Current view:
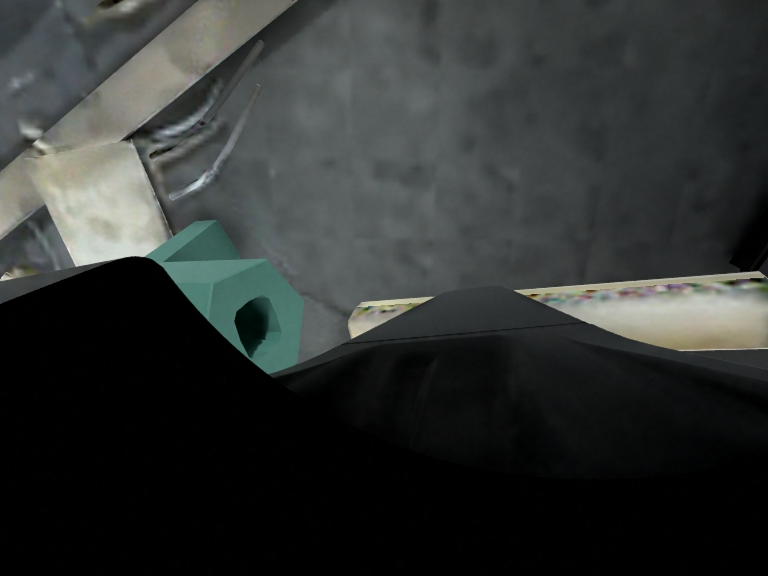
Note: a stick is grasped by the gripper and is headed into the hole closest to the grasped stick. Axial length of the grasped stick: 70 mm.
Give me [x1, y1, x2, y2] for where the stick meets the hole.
[160, 210, 400, 450]
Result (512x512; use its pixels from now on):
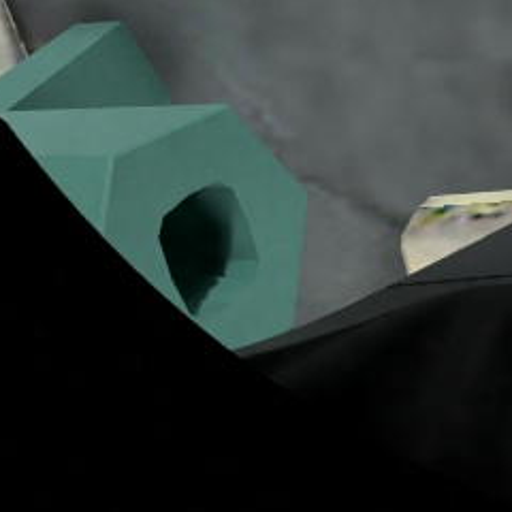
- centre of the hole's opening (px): (211, 250)
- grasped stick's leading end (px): (420, 256)
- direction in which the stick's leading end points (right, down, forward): [-0.91, 0.08, 0.41]
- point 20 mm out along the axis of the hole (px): (358, 262)
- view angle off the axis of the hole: 42 degrees
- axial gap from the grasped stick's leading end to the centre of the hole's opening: 21.3 mm
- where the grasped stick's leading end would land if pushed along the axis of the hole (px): (266, 245)
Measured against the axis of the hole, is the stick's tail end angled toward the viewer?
no
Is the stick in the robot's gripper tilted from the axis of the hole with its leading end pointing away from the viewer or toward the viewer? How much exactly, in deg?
toward, 9 degrees
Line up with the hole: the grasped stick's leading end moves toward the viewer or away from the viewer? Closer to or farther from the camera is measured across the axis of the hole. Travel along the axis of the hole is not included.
toward
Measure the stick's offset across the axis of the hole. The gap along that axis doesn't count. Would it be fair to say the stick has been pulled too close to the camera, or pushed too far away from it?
pushed
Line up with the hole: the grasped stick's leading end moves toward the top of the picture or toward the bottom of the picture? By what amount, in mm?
down, 1.1 mm
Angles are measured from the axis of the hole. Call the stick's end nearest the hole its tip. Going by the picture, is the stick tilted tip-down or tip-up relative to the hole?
tip-down
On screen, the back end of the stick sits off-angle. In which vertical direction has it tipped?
Up
